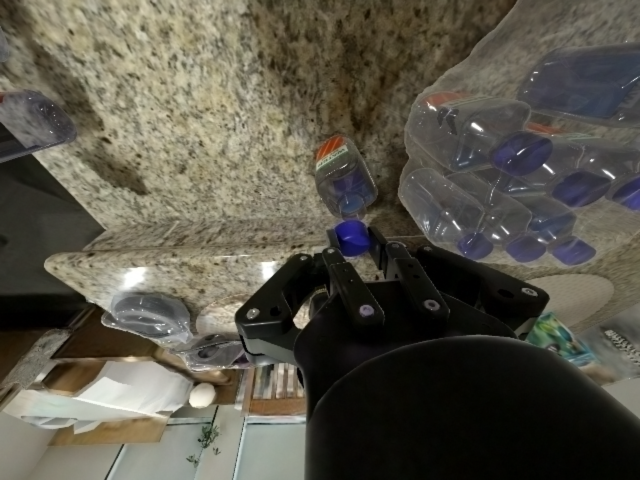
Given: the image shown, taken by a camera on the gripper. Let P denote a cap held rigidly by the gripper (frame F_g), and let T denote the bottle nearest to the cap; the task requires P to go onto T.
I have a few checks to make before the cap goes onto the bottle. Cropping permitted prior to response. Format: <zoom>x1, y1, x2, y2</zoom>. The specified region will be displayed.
<zoom>290, 160, 390, 260</zoom>
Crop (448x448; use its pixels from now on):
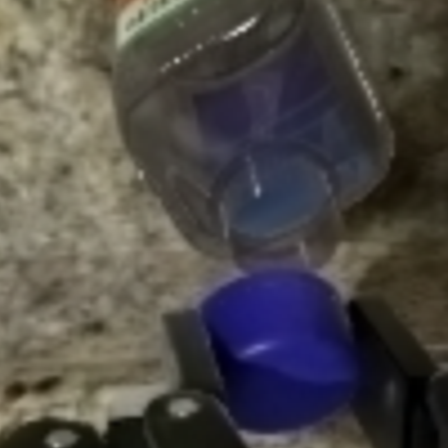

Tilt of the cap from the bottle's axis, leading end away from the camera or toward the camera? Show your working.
If it were straight, the cap would be seen about 40° from end-on
It's seen about 50° from end-on
Its back end leans 50 - 40 = 10° away from the camera, so its leading end points toward the camera
Answer: Toward
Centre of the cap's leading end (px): (267, 322)
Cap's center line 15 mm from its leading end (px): (280, 382)
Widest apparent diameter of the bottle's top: 117 px
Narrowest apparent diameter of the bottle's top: 94 px
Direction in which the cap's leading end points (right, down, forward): [-0.07, -0.77, 0.63]
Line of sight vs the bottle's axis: 35 degrees
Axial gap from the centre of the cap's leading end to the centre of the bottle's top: 26.7 mm
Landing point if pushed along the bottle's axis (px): (249, 247)
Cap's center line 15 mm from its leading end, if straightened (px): (278, 373)
